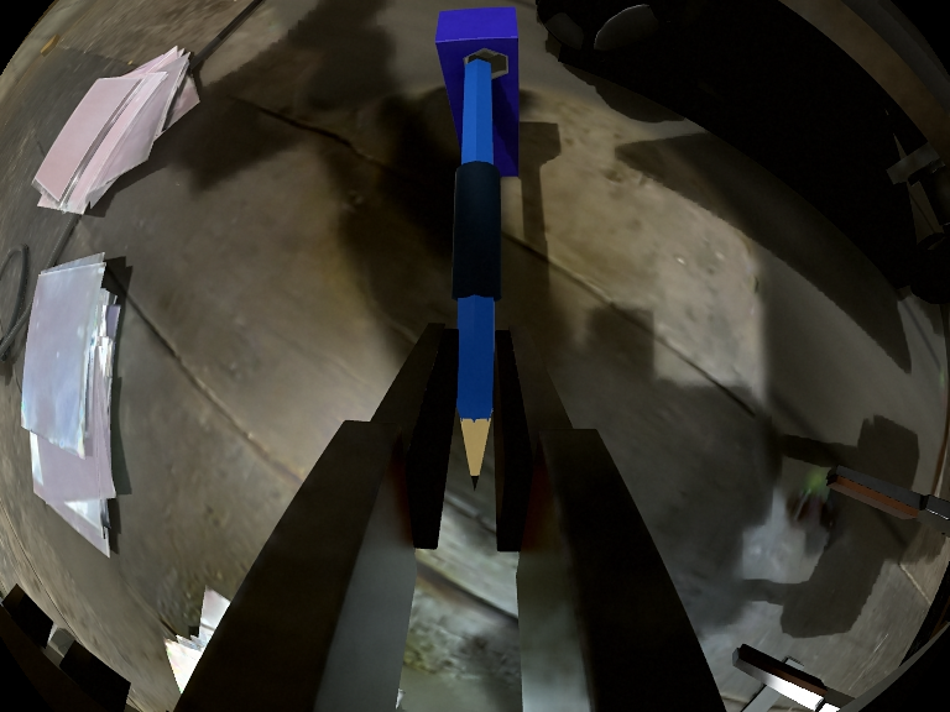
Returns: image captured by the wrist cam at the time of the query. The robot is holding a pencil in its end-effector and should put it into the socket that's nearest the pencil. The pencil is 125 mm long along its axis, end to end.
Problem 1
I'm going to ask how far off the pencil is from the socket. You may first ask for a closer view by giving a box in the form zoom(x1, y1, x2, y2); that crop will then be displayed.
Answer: zoom(420, 30, 550, 160)
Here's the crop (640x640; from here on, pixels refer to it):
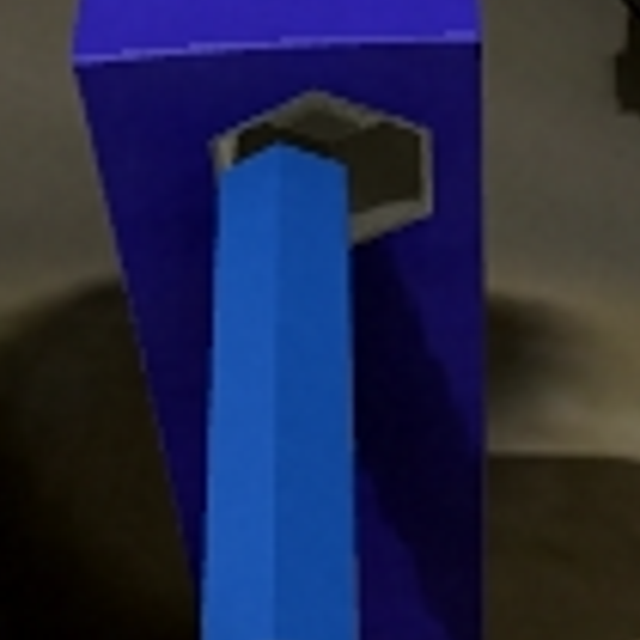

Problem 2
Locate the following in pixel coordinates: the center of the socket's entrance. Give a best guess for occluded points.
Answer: [323, 175]

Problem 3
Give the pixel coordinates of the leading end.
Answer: [285, 194]

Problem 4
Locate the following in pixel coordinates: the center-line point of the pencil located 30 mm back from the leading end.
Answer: [282, 507]

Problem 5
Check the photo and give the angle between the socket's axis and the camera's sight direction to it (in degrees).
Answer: 39°

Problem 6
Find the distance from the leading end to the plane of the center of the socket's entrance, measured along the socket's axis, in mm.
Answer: 1.4 mm

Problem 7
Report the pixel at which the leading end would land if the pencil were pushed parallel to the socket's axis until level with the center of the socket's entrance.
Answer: [285, 181]

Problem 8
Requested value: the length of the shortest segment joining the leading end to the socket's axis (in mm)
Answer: 2.6 mm

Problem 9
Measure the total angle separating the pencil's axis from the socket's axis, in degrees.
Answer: 1°
